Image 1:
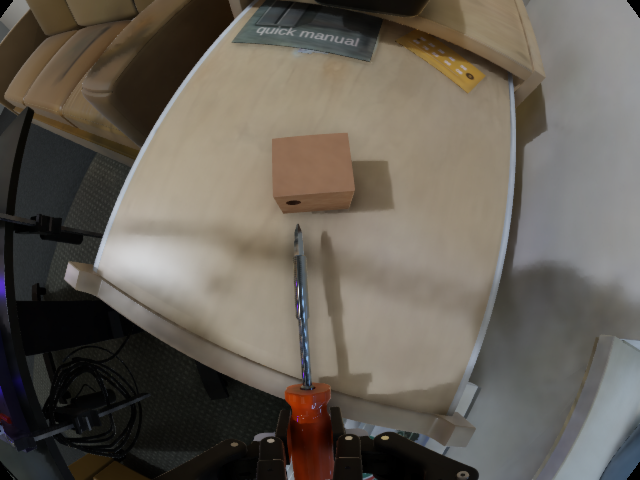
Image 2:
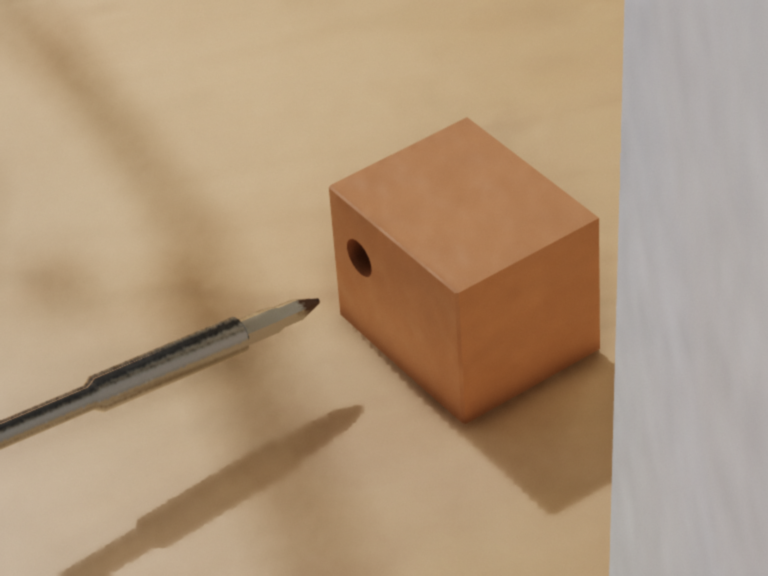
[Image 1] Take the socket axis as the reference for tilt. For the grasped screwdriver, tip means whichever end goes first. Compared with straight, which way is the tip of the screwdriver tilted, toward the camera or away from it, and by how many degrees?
Away from the camera, 5°
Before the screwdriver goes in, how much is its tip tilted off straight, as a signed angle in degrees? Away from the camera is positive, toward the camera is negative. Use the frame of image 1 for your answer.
+5°
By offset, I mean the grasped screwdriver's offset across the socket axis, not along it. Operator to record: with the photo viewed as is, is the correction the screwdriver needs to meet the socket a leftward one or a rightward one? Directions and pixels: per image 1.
Leftward
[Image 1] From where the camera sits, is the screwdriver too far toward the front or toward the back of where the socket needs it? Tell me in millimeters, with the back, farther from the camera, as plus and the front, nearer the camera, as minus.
+4 mm
